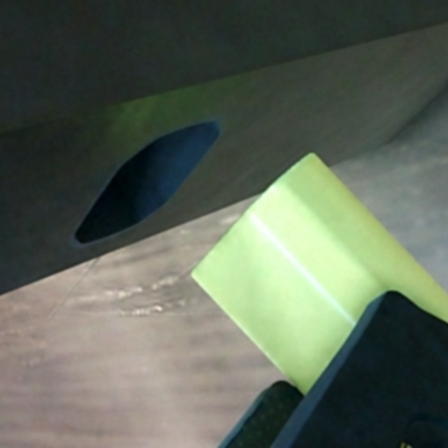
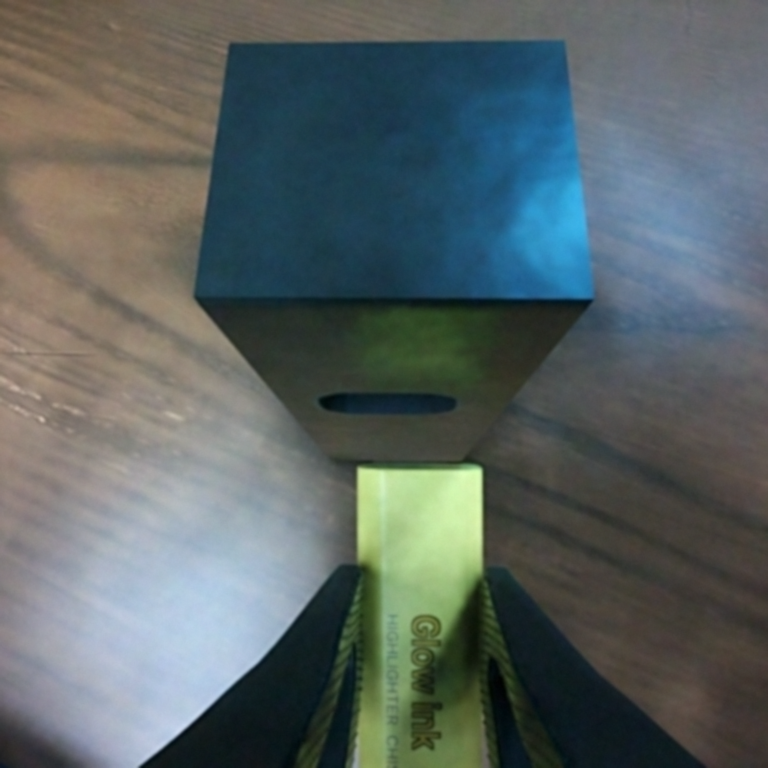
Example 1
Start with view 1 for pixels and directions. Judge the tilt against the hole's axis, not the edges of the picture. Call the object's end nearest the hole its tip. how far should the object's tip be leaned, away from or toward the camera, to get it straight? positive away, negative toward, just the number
+8°
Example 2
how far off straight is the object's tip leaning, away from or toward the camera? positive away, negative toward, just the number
-8°
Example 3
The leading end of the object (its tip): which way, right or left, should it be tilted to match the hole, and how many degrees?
Right, 10°
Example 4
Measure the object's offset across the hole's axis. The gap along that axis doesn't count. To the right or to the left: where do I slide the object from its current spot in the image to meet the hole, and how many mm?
To the left, 9 mm
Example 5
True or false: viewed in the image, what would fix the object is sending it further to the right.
False
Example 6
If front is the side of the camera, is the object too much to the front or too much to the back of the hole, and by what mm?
Too much to the front, 1 mm.
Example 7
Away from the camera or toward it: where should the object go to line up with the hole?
Away from it
